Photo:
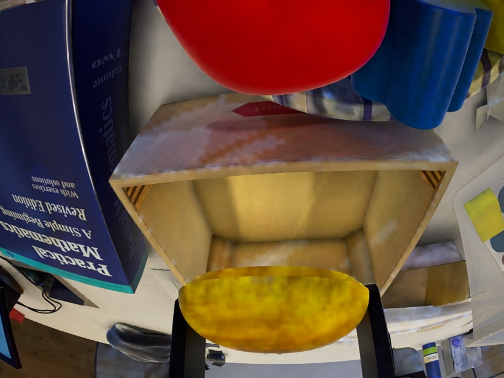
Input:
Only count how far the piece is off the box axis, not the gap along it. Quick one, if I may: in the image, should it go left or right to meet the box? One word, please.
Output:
right
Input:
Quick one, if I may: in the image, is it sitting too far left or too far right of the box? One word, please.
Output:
left
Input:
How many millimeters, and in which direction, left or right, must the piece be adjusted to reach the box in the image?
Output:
6 mm, right
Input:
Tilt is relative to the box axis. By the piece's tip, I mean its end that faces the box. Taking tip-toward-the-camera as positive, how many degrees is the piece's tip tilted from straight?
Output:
11 degrees
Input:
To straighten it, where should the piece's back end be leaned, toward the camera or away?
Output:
It should be leaned toward the camera.
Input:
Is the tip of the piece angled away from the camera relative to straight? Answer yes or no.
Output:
no
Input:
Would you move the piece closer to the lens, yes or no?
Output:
No
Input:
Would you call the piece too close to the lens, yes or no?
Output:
Yes
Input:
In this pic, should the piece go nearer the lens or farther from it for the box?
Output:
Farther
